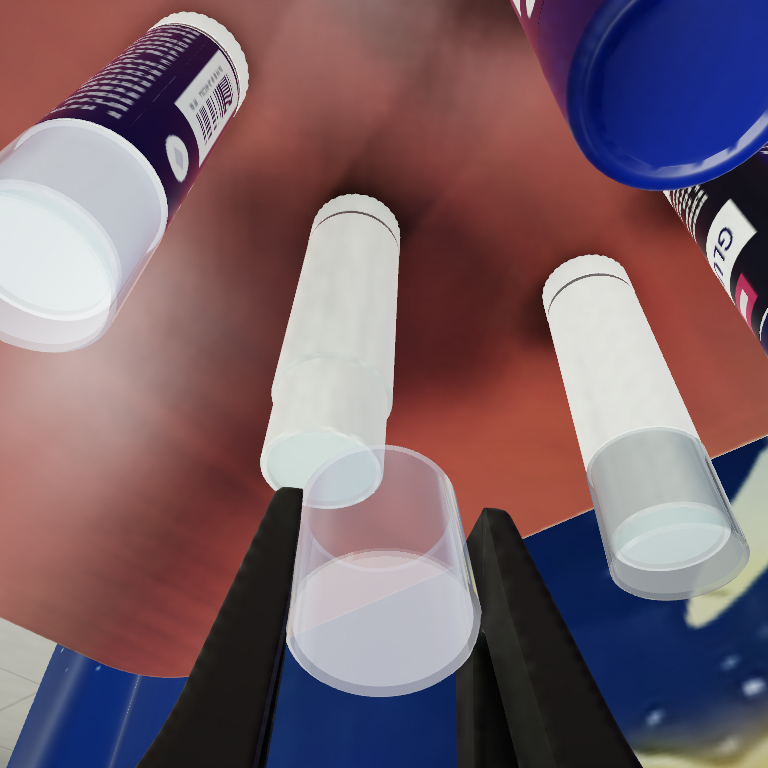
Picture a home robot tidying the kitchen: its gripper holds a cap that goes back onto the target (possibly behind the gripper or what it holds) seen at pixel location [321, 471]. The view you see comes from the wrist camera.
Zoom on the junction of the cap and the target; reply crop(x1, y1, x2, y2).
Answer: crop(150, 270, 570, 690)
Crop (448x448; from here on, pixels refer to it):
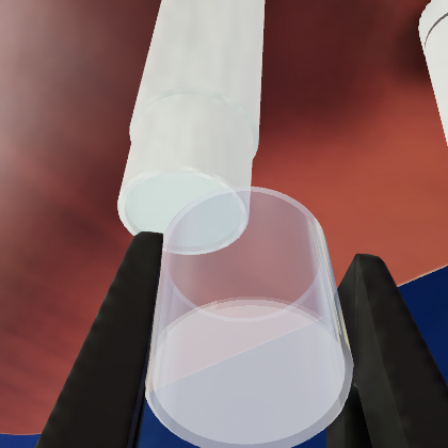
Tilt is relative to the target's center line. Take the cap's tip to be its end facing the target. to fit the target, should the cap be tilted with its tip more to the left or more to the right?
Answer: right
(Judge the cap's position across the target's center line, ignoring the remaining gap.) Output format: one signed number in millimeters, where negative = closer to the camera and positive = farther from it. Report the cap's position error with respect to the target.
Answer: -7.3
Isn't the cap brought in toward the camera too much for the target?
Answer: Yes
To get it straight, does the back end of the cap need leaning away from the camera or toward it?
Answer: Away from the camera
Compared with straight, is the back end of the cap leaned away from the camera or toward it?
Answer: Toward the camera
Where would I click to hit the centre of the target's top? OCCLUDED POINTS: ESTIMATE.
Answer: [183, 214]
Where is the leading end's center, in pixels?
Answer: [244, 257]
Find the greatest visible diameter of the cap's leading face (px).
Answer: 168
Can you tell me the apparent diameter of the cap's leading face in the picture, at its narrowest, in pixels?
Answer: 137
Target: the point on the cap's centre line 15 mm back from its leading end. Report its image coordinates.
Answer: [246, 327]
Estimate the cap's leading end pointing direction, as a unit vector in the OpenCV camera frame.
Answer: [-0.03, -0.43, 0.90]
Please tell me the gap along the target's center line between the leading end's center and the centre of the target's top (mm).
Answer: 13.5
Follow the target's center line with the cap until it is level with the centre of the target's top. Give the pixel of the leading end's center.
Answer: [247, 191]
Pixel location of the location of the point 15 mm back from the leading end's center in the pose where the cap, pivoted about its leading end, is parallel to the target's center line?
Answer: [238, 347]
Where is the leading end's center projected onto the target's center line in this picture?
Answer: [173, 280]
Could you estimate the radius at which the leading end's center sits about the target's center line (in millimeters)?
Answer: 12.6
